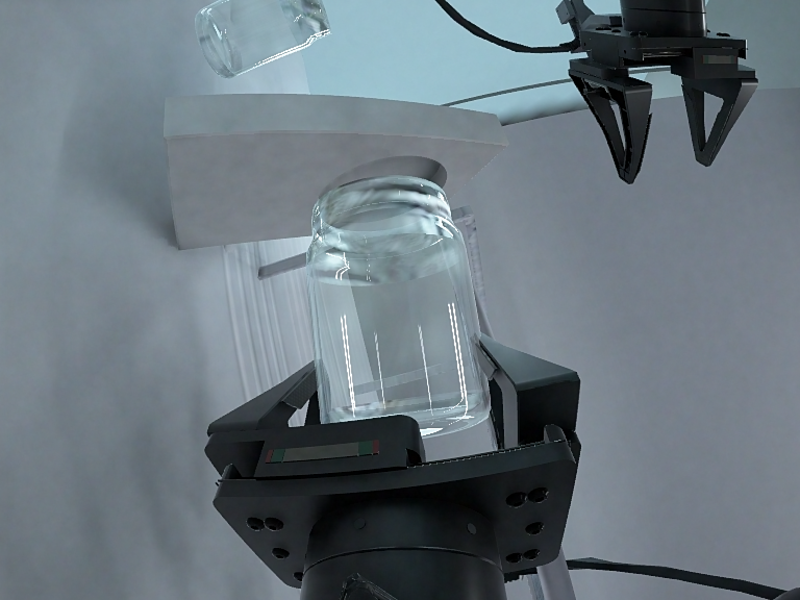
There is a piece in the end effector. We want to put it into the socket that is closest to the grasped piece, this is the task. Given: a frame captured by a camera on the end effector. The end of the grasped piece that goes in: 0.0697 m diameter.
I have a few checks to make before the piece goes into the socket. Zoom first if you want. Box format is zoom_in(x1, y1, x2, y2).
zoom_in(220, 80, 610, 470)
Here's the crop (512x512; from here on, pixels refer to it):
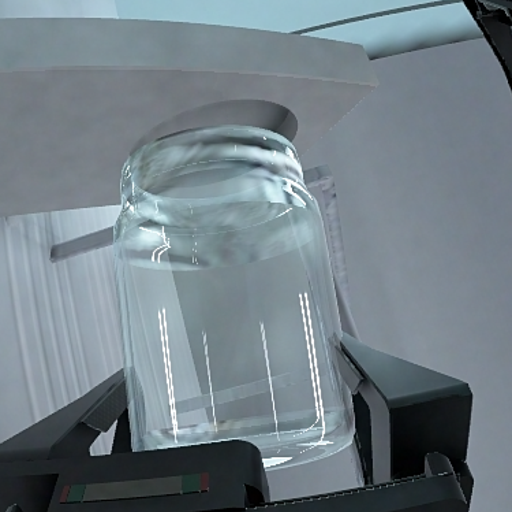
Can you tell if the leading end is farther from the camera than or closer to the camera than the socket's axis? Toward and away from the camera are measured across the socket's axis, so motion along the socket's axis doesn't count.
Closer
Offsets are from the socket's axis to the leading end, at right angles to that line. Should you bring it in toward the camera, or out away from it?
Out away from it
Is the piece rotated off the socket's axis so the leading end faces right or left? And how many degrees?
Right, 7°
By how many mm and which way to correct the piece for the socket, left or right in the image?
3.7 mm right
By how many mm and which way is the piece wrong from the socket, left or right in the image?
3.7 mm left
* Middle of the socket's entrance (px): (213, 148)
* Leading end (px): (209, 168)
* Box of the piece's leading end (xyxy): [121, 123, 296, 202]
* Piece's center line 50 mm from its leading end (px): (225, 293)
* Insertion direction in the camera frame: [-0.25, -0.95, 0.19]
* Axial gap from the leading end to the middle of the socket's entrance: 11.5 mm
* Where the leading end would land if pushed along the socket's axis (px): (202, 142)
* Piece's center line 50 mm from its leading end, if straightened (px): (242, 290)
